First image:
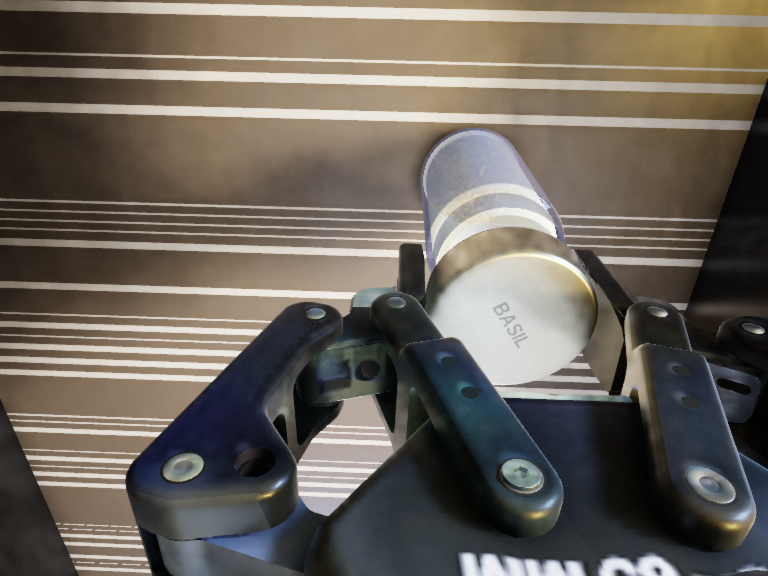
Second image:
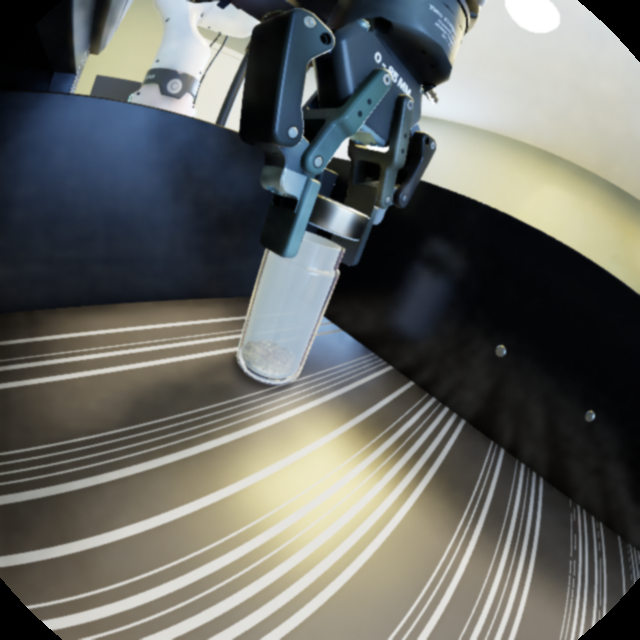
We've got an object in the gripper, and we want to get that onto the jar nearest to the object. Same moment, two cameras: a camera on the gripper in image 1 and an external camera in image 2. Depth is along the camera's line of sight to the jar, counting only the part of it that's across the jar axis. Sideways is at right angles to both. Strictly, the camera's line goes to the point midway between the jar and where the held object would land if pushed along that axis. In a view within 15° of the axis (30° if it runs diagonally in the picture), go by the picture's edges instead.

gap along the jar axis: 21.3 mm
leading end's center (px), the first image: (503, 295)
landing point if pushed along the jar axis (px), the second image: (307, 259)
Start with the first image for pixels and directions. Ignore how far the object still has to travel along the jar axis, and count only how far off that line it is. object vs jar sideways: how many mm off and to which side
1.8 mm, left
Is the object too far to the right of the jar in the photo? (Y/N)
N
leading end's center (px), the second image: (320, 223)
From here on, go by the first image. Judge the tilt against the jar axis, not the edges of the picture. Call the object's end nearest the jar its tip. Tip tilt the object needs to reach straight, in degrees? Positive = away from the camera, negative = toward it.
+4°
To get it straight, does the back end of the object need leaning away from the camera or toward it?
Toward the camera
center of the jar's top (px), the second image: (304, 257)
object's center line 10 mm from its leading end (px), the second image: (328, 206)
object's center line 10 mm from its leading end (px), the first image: (509, 316)
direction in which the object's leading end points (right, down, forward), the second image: [-0.39, 0.82, 0.41]
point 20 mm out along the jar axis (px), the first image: (506, 283)
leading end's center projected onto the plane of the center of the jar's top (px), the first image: (492, 261)
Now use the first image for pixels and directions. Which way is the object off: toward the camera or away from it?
Away from the camera, 3.0 mm.
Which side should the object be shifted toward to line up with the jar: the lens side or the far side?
the lens side
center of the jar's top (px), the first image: (495, 252)
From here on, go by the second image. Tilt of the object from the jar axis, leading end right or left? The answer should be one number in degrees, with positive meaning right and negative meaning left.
-3
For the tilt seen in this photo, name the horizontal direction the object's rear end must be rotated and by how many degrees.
Left, 3°
